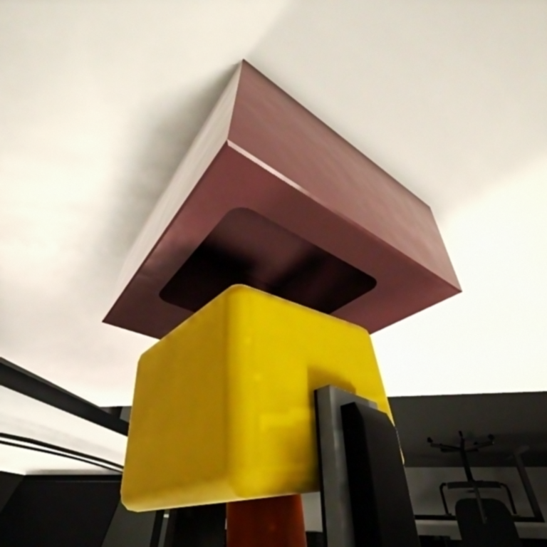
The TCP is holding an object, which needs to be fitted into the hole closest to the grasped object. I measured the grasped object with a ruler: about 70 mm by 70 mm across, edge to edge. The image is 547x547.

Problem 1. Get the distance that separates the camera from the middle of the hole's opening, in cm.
15.0 cm
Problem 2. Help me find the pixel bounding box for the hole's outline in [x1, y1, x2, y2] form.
[154, 200, 383, 342]
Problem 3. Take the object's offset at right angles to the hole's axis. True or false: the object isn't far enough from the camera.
False
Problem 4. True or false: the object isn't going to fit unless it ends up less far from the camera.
True
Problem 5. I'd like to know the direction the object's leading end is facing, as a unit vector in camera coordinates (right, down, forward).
[-0.09, -0.83, 0.55]
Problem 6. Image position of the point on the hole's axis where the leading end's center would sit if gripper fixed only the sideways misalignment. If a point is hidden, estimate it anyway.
x=261, y=334
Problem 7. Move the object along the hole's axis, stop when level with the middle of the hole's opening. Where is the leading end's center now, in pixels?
x=256, y=294
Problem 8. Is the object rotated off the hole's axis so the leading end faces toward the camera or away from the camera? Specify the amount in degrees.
Toward, 4°
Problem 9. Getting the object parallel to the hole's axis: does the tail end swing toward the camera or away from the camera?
Toward
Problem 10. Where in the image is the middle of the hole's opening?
x=263, y=290
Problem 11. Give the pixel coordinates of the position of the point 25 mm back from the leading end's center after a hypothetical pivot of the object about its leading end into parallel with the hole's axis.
x=249, y=400
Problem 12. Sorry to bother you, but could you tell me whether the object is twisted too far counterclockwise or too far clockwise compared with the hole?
Clockwise
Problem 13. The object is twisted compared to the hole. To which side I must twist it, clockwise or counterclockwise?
Counterclockwise
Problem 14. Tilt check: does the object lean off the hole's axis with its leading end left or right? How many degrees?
Left, 7°
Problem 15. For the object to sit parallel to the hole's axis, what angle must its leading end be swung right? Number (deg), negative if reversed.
7
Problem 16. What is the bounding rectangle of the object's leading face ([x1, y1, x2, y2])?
[142, 277, 365, 372]
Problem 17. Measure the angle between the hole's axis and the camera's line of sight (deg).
55°
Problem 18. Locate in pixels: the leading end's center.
x=253, y=338
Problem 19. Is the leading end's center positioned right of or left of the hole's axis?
Left
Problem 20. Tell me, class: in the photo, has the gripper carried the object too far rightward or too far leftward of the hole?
It has carried it too far leftward.
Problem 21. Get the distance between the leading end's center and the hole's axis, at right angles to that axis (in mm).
5 mm
